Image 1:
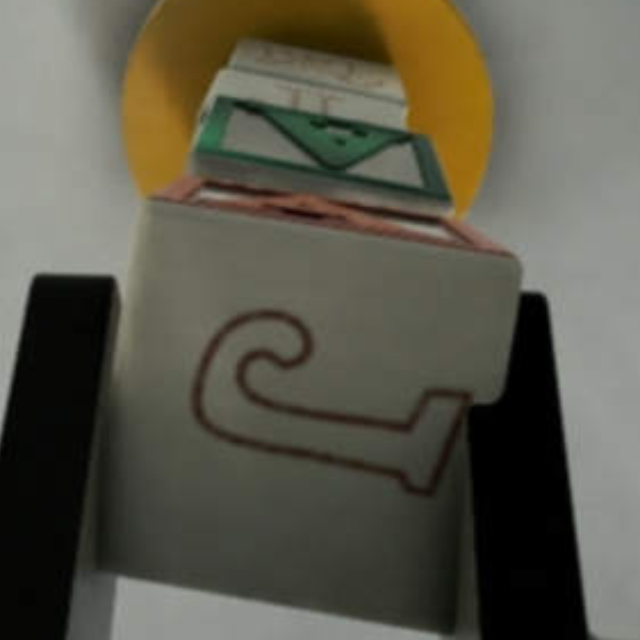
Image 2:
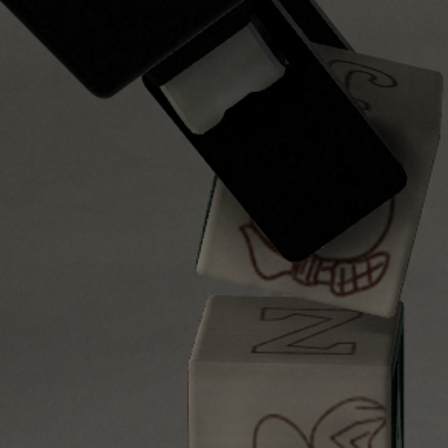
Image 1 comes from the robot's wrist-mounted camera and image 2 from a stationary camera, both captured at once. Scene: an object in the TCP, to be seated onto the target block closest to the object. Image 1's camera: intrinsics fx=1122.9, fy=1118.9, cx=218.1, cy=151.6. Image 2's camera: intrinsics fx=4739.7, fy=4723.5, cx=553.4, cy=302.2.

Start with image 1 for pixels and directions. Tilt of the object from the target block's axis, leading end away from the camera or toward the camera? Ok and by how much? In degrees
away, 13.1 degrees

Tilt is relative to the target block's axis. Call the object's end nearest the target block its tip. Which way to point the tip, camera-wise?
Toward the camera.

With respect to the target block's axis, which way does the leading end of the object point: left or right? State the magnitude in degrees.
left, 1.0 degrees

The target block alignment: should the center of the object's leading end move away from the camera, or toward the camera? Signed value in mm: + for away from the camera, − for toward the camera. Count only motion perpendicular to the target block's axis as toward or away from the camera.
+0.2

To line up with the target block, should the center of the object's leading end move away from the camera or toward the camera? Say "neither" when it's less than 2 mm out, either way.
neither

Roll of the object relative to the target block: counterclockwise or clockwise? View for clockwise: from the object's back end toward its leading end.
counterclockwise

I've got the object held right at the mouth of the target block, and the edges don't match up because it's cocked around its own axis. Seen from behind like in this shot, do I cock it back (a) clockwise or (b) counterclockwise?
a

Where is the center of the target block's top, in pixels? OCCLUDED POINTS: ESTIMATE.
[295, 302]

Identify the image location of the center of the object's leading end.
[297, 339]

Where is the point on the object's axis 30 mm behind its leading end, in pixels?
[300, 418]

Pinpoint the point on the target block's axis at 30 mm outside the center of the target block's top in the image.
[286, 436]

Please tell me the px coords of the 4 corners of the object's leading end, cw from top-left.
[176, 173], [467, 219], [419, 506], [132, 456]

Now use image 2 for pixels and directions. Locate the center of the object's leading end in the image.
[298, 264]

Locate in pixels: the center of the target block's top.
[297, 328]

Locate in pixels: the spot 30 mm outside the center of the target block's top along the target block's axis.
[295, 140]

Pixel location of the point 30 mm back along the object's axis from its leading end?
[343, 79]

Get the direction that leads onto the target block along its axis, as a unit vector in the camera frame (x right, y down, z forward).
[-0.01, 0.94, 0.35]

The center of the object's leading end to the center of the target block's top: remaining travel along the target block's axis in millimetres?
10.5 mm

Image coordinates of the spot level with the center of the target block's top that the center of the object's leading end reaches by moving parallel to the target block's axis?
[299, 329]

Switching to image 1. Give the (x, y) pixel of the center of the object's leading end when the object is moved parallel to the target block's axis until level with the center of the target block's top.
[300, 300]

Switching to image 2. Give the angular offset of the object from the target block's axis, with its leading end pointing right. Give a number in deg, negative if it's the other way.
-13.1

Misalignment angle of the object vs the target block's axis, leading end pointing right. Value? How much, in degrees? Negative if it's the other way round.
-13.1
